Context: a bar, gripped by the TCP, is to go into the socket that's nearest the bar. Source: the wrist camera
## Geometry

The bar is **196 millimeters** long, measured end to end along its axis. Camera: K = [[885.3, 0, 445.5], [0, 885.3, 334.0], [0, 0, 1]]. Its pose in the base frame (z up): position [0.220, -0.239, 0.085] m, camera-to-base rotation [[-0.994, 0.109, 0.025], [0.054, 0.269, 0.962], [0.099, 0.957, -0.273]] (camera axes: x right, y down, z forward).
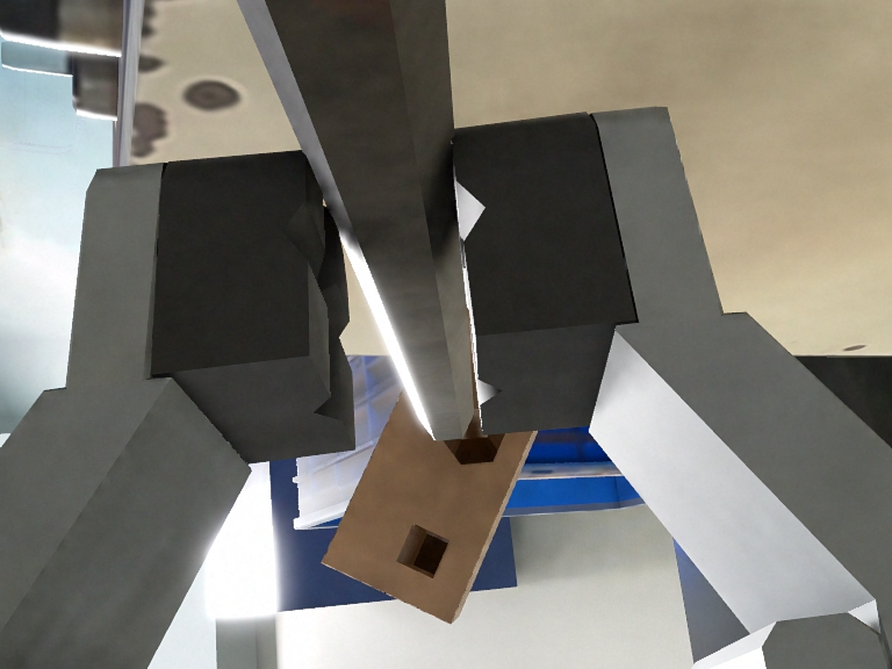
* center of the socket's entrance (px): (473, 436)
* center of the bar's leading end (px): (446, 416)
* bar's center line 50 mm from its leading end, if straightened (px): (426, 347)
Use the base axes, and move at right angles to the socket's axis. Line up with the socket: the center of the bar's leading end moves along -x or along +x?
-x
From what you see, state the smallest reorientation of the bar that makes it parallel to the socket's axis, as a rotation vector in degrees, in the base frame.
[1, 0, 1]
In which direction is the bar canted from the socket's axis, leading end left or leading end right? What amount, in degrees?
left, 1°
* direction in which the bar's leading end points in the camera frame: [0.04, 0.26, 0.97]
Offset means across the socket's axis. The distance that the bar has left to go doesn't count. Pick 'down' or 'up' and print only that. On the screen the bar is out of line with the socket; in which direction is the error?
up
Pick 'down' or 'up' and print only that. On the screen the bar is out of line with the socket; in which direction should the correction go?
down
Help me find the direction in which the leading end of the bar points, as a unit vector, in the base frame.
[0.01, 1.00, -0.02]
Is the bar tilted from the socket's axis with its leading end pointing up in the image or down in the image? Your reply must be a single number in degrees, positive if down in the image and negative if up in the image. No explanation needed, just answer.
-1
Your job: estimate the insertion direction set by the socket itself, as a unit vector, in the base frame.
[0.00, 1.00, 0.00]
